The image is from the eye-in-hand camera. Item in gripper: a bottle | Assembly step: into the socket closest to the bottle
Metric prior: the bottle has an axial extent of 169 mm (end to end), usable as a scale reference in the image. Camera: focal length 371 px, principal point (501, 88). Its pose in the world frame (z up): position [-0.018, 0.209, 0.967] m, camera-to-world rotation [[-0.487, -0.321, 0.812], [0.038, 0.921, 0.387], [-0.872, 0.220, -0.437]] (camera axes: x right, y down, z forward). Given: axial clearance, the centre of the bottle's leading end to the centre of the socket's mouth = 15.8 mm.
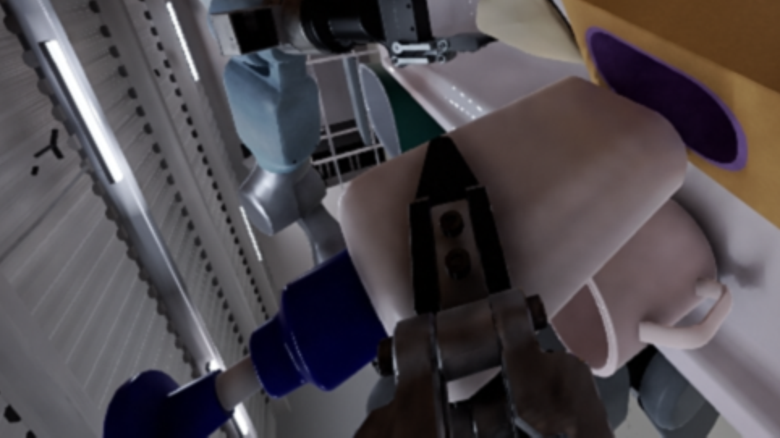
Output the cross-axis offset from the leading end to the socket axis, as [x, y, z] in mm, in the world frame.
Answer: [-9.0, -11.2, 7.4]
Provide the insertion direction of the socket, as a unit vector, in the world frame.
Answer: [-0.12, -0.48, -0.87]
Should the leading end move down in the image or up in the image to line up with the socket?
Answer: up
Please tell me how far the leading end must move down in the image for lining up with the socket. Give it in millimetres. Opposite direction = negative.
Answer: -2
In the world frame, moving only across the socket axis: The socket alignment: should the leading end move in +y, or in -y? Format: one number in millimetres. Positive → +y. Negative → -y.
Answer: -11
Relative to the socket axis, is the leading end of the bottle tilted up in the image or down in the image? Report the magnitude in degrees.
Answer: 3° down
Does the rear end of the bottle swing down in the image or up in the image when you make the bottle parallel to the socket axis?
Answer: down
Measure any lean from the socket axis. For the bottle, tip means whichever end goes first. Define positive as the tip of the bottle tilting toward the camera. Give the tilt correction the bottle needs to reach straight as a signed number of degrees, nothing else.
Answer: 24
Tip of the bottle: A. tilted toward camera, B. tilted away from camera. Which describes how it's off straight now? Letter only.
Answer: B
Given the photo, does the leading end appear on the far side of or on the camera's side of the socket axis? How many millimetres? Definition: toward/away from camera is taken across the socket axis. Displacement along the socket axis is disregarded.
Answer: 16 mm to the far side
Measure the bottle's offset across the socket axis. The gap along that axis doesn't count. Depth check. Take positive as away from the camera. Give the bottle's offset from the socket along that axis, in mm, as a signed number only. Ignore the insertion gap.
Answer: +16
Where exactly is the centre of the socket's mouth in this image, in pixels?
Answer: (652, 93)
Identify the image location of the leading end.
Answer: (617, 126)
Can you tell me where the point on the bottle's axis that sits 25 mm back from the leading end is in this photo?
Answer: (577, 153)
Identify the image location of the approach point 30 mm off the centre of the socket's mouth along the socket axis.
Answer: (595, 137)
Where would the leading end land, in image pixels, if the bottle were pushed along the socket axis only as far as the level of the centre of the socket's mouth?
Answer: (644, 105)
